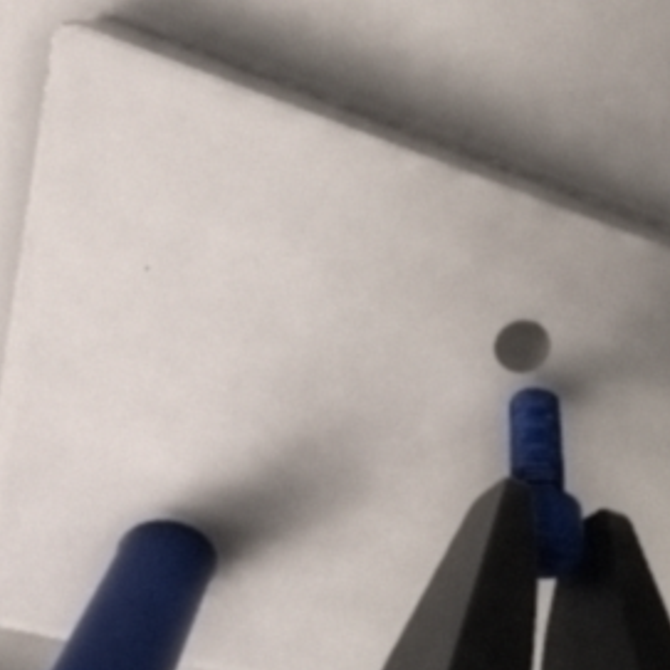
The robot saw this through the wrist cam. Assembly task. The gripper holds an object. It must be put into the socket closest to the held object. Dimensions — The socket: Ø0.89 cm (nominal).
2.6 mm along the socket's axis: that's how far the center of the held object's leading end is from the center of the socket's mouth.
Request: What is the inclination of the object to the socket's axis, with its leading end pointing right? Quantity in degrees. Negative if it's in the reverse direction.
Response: 10

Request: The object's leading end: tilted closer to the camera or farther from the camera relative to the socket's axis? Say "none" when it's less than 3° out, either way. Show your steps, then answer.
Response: If it were straight, the object would be seen about 29° from end-on
It's seen about 50° from end-on
Its tail end leans 50 - 29 = 21° farther from the camera, so its leading end points closer to the camera
Answer: Closer

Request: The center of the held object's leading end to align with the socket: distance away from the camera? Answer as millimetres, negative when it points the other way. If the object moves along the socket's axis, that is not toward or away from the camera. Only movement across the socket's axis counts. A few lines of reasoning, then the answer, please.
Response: Leading end at [534, 402], socket at [523, 347]
Gap along the axis ≈ 2.6 mm
Pushed straight in, it lands at [532, 394]
Its miss has a component of 48.3 px farther from the camera
Scale that way ≈ 5.49 px/mm
Offset = 48.3 / 5.49 = 8.8 mm
Answer: -8.8
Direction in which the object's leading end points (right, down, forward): [0.00, -0.74, 0.67]
